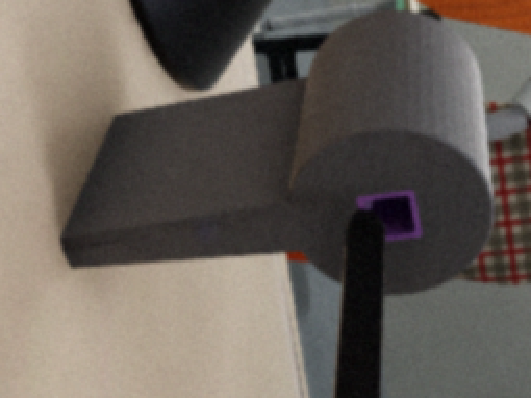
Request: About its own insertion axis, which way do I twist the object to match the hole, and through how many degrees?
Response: Counterclockwise, through 16 degrees.
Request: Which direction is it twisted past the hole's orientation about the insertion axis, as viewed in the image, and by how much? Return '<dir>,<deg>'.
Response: clockwise,16
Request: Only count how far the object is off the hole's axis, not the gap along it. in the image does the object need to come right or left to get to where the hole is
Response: right
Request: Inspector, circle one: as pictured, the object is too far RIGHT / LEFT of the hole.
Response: Left
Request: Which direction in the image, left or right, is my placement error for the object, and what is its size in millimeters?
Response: Left, 3.8 mm
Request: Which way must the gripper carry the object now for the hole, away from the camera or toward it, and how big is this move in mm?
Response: Away from the camera, 1.5 mm.
